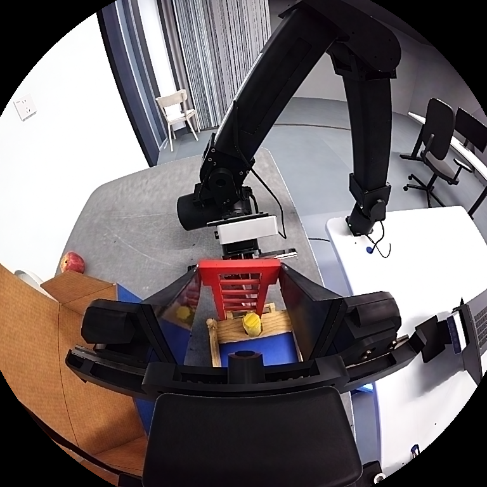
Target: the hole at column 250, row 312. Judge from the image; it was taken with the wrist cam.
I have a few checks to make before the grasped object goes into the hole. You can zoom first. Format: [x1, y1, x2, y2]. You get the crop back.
[190, 250, 310, 370]
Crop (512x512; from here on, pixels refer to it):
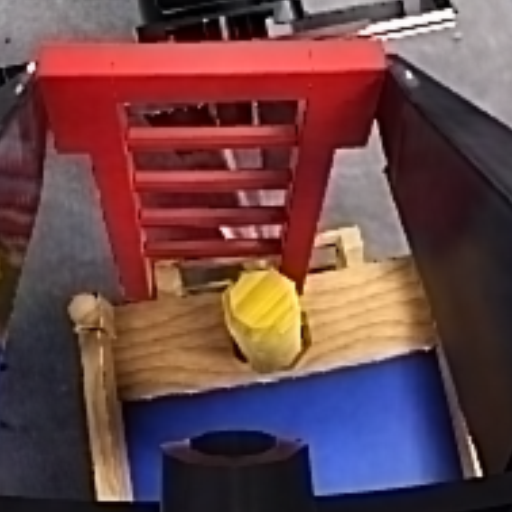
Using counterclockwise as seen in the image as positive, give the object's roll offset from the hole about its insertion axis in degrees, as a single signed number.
-6
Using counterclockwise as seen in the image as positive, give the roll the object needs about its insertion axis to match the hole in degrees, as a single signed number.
6
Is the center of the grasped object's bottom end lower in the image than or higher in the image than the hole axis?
Lower
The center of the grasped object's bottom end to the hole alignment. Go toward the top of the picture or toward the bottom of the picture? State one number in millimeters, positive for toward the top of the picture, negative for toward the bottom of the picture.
12.2
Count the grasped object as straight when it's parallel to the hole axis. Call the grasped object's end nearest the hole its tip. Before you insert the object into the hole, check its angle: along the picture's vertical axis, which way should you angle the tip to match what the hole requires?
Up
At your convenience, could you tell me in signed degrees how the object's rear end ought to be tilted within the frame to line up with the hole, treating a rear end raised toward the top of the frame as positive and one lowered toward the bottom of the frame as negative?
-10°
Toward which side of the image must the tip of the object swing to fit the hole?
Right
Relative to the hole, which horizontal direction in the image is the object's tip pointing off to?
Left
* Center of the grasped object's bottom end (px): [213, 294]
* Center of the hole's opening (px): [258, 267]
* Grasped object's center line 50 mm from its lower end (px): [212, 206]
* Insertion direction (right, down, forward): [0.09, 0.57, 0.82]
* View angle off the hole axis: 14°
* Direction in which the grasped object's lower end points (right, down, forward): [-0.01, 0.71, 0.71]
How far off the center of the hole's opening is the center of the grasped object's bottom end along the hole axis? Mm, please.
Can't tell exactly from nearly end-on: probably 8 to 33 mm. A side view would help.
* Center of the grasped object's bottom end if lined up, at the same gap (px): [254, 249]
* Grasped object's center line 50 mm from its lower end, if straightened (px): [187, 246]
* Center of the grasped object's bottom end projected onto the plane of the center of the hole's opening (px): [220, 308]
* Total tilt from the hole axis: 12°
